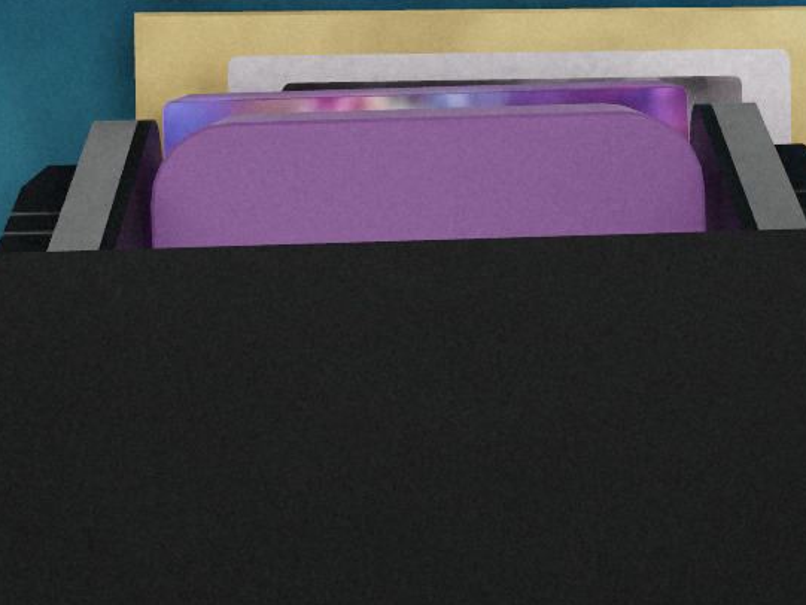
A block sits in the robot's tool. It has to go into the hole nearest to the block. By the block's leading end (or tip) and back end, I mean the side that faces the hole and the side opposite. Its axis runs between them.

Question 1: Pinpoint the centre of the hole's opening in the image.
(518, 199)
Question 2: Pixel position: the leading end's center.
(427, 208)
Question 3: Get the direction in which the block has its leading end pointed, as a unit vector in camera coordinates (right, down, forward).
[-0.01, -0.03, 1.00]
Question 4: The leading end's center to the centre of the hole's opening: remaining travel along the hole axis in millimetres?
Unclear when looking along the axis: about 0 to 15 mm. A look from the side would settle it.
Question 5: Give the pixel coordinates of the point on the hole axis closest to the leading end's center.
(531, 204)
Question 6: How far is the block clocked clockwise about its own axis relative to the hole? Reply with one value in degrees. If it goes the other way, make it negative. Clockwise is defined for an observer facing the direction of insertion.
-0.9
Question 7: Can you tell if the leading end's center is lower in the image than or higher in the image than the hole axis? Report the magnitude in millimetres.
lower, 0.4 mm
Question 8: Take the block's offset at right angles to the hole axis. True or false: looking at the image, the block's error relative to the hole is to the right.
False
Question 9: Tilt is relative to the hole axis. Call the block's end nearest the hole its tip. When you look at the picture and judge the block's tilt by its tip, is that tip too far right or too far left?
The tip is too far right.
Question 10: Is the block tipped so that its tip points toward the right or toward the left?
Its tip points toward the right.
